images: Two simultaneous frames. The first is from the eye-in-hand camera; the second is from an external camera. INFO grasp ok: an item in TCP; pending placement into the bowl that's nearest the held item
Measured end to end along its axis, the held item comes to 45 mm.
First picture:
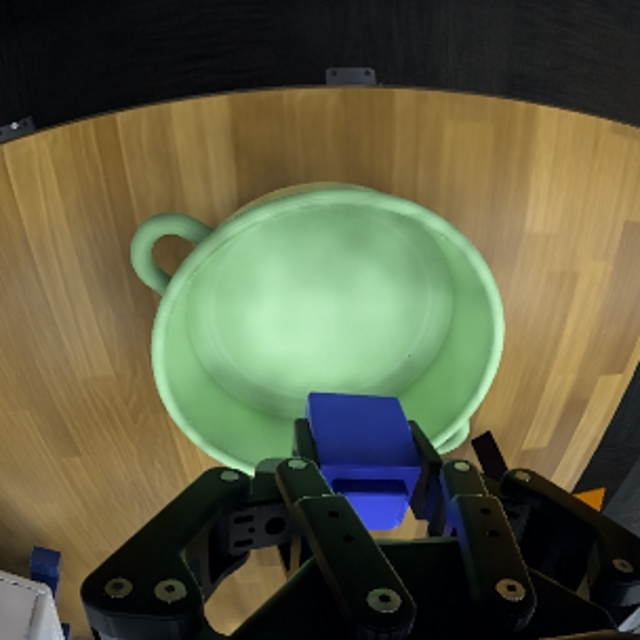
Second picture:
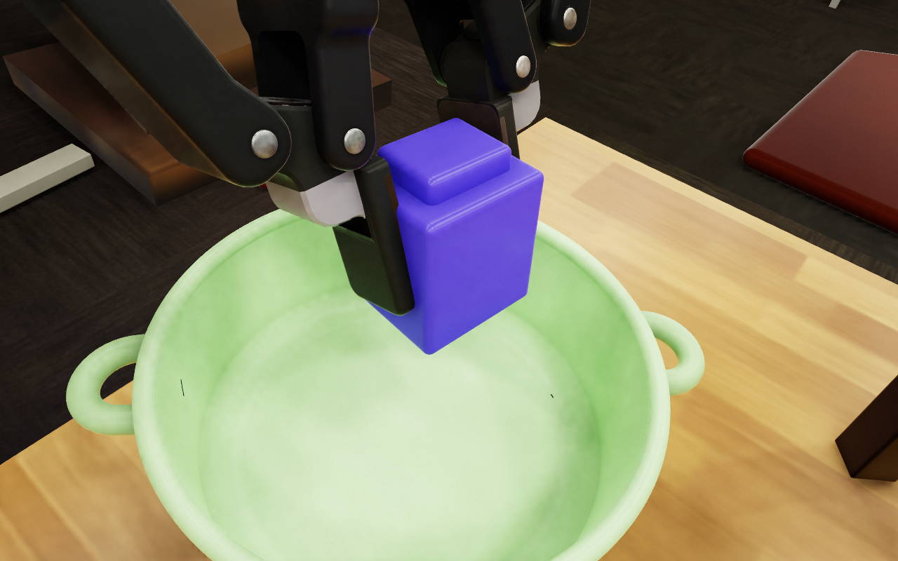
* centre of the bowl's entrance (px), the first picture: [334, 373]
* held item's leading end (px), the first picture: [347, 425]
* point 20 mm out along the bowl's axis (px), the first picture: [341, 404]
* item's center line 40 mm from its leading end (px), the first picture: [363, 501]
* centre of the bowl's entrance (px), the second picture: [412, 341]
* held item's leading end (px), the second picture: [441, 294]
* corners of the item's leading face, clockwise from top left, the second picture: [352, 292], [452, 240], [529, 296], [428, 360]
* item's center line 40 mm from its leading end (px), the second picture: [444, 166]
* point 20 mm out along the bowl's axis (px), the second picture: [415, 294]
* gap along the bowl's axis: 24 mm
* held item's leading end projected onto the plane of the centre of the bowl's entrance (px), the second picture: [434, 350]
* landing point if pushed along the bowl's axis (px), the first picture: [338, 386]
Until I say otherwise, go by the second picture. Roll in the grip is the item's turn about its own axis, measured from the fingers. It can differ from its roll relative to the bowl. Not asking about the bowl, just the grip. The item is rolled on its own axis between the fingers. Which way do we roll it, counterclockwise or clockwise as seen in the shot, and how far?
Counterclockwise, 3°
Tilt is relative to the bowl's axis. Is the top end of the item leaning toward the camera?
No
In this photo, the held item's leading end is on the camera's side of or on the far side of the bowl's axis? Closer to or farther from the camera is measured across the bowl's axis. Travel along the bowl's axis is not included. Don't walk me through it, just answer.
camera's side
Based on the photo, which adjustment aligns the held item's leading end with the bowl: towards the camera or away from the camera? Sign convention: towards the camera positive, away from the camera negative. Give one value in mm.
-3
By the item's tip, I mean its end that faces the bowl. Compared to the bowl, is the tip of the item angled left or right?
Right.
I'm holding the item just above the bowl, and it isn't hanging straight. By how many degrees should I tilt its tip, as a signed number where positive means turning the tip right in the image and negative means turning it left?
-4°
